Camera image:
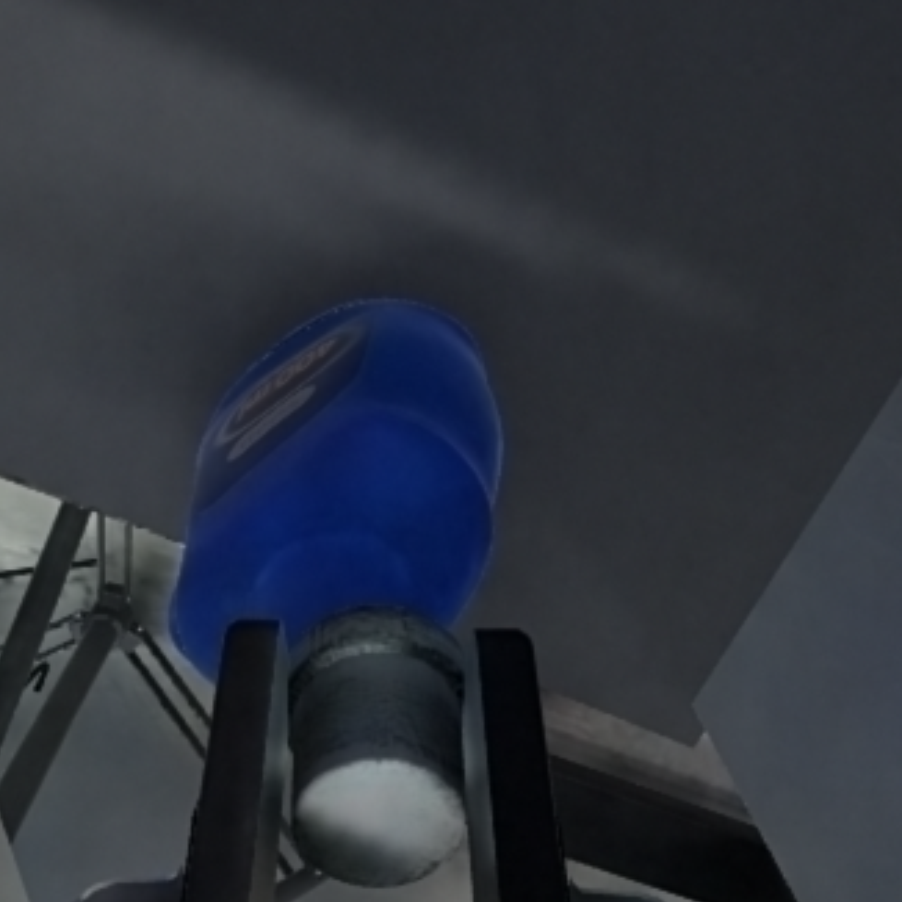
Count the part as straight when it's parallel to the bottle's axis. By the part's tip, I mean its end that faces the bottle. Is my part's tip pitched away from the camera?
No.

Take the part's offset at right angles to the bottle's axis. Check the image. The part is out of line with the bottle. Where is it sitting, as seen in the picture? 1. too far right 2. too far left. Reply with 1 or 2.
1
